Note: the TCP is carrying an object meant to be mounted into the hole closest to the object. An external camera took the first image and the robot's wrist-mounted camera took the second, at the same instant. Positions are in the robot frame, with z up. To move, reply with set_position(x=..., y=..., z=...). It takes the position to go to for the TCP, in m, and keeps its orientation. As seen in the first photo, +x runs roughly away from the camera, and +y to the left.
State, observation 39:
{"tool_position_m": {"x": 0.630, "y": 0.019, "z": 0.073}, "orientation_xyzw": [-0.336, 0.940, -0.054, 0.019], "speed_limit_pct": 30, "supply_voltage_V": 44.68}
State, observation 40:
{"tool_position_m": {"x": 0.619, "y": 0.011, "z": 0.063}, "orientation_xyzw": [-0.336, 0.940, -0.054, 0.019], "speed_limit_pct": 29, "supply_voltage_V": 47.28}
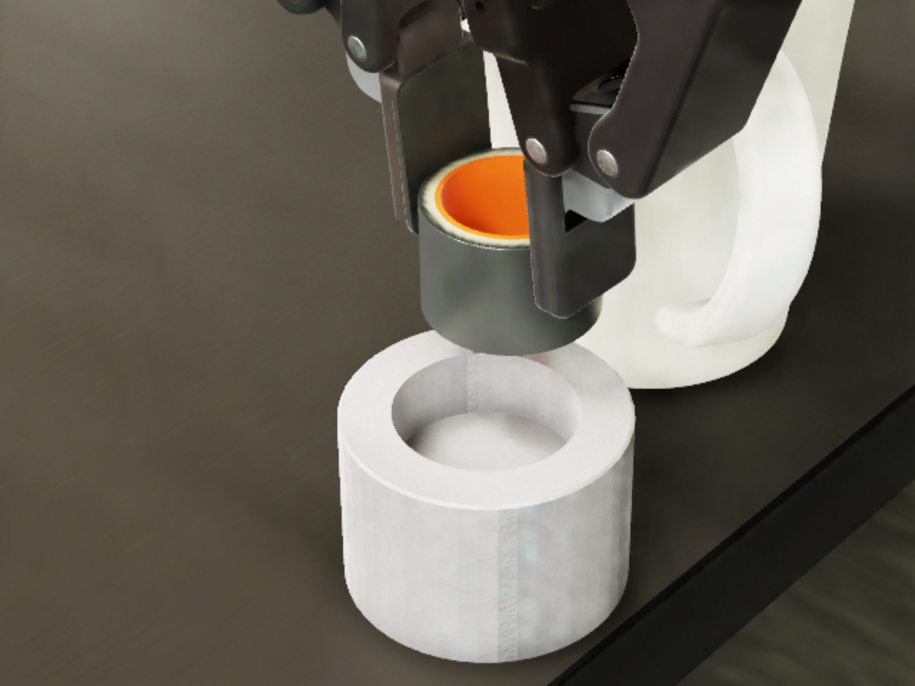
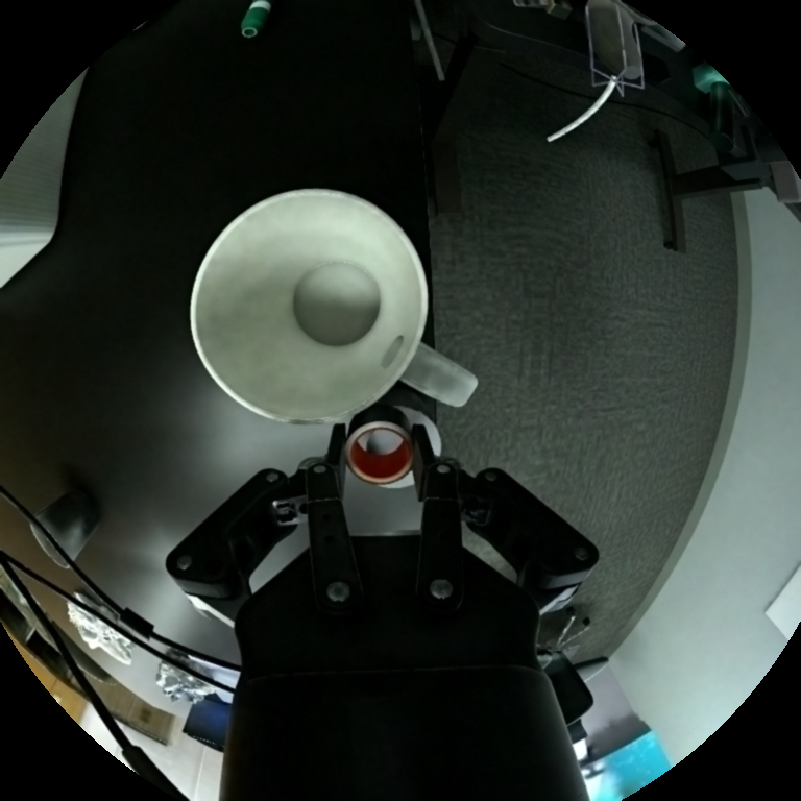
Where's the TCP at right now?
{"x": 0.619, "y": 0.011, "z": 0.063}

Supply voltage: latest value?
47.28 V

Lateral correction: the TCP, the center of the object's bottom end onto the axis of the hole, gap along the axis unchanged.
set_position(x=0.601, y=0.017, z=0.063)

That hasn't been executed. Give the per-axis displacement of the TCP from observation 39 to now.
{"x": -0.011, "y": -0.008, "z": -0.010}
